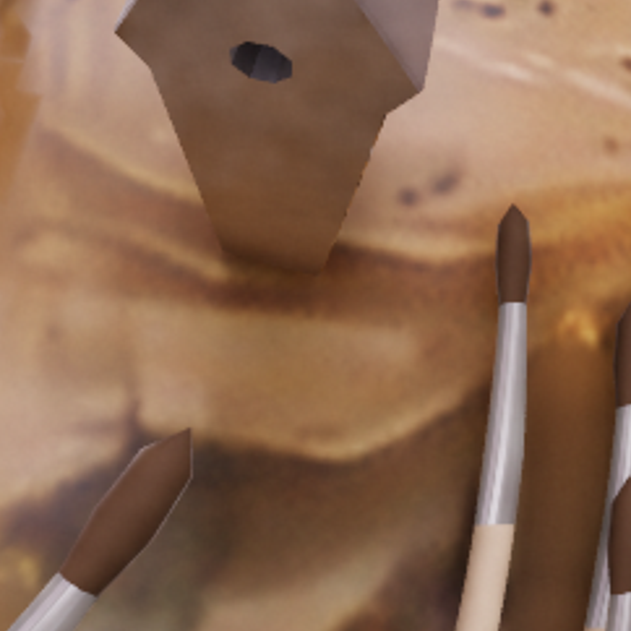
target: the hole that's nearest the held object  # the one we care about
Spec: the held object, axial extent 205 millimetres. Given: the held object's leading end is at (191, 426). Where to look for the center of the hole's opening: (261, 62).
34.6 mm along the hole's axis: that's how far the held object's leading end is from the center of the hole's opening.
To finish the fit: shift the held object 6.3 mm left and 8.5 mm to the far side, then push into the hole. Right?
No. That move goes the wrong way. Swing the held object's rear end 9° right and 6° to the near side, pivoting on its leading end. Move the held object 6.3 mm left and 8.5 mm to the near side. Then push it straight in.

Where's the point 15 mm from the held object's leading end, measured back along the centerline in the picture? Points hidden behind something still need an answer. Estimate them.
(99, 557)

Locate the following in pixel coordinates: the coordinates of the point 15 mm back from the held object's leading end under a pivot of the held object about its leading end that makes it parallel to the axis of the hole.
(122, 570)
